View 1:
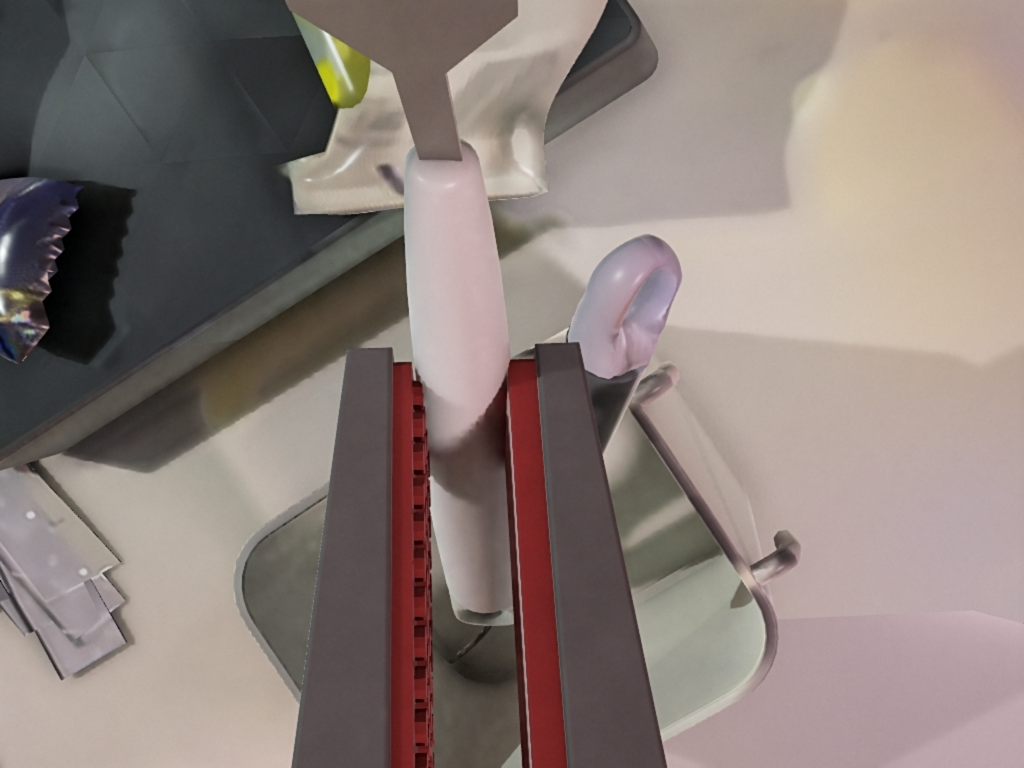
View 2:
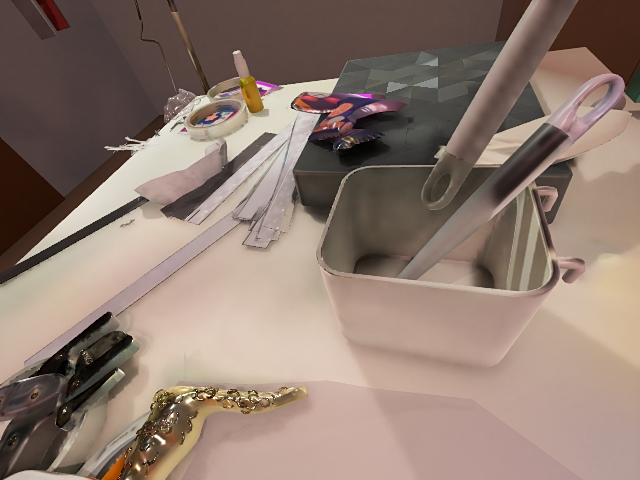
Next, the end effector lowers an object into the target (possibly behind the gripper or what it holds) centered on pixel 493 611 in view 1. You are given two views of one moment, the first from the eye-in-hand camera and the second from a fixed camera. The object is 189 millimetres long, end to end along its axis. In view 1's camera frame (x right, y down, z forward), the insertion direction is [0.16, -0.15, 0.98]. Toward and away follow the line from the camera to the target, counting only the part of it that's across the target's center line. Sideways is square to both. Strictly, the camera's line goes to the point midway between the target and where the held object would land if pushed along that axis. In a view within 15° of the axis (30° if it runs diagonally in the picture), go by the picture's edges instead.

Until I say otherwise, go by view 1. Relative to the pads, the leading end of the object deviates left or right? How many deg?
right, 2 degrees
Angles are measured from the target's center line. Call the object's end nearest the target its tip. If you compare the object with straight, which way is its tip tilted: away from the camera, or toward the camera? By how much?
Away from the camera, 35 degrees
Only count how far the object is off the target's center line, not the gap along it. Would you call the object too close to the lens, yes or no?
Yes
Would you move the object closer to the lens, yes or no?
No
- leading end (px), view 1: (489, 611)
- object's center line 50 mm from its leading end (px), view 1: (479, 525)
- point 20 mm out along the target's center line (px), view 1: (473, 651)
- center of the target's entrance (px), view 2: (426, 214)
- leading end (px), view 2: (428, 208)
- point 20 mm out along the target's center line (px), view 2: (429, 179)
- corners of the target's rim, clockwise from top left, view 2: (349, 167), (525, 166), (561, 296), (314, 269)
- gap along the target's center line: 3.0 mm
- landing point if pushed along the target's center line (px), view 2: (427, 213)
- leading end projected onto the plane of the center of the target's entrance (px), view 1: (492, 606)
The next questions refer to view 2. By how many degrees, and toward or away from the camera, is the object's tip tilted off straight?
27 degrees, toward the camera.
